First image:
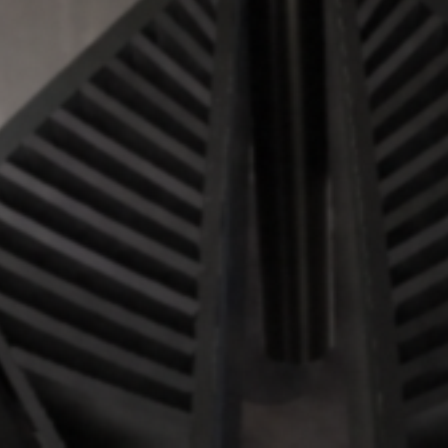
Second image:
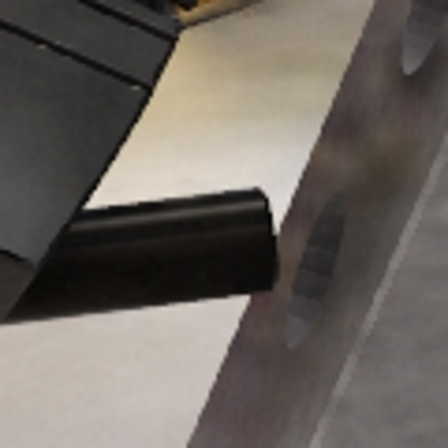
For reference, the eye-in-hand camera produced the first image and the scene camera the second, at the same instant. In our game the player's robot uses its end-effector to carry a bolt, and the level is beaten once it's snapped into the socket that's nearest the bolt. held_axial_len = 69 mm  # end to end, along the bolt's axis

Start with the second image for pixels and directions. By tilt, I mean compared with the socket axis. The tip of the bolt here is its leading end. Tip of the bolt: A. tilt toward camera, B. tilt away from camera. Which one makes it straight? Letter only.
B
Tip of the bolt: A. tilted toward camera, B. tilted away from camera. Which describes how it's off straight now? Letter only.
A
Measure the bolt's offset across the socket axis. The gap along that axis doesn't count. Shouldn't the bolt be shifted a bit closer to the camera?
Yes
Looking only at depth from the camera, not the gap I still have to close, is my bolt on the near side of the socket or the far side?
It's on the far side.
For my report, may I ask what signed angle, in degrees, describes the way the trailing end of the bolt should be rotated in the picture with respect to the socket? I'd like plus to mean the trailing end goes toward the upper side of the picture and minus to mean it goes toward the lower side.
+25°
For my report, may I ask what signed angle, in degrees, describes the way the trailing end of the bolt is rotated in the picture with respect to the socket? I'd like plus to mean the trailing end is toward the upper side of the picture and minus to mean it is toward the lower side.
-25°
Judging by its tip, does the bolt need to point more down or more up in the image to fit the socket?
down
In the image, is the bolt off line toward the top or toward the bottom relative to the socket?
Toward the top
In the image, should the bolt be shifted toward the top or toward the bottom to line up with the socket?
Toward the bottom
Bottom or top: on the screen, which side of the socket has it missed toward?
top
